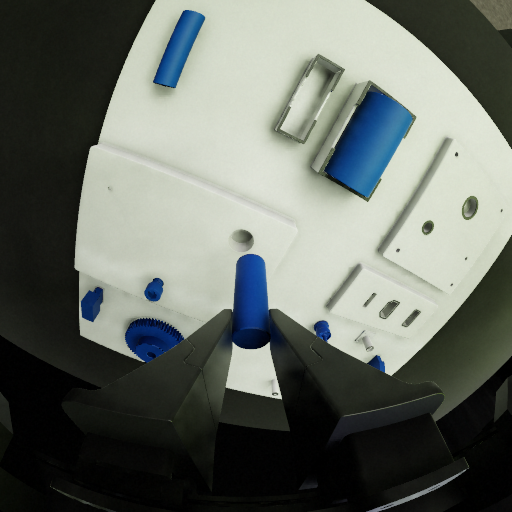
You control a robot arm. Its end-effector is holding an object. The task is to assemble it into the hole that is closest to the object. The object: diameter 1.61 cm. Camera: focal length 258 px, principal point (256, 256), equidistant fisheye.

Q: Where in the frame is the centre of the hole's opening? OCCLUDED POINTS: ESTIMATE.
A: (241, 241)
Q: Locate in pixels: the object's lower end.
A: (250, 265)
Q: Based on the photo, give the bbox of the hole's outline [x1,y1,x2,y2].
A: [228, 229, 253, 252]
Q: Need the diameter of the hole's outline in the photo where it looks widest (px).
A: 26
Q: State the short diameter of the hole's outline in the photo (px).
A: 23
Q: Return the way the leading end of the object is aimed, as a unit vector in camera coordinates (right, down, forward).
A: [-0.02, -0.59, 0.81]
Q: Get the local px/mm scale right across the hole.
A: 1.5
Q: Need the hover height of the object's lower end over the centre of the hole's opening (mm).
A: 32.3
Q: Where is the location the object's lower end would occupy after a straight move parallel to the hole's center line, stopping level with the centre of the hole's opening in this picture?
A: (250, 239)
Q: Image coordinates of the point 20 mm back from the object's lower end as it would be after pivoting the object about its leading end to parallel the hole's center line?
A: (250, 287)
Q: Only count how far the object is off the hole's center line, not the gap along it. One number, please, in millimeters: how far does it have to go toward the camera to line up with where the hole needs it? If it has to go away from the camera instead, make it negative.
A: -1.8 mm
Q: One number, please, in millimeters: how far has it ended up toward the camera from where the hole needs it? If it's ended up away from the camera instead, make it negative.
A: +1.8 mm
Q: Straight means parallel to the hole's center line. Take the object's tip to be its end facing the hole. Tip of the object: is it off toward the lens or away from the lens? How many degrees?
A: Toward the lens, 6°
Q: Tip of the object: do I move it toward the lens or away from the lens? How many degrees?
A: Away from the lens, 6°
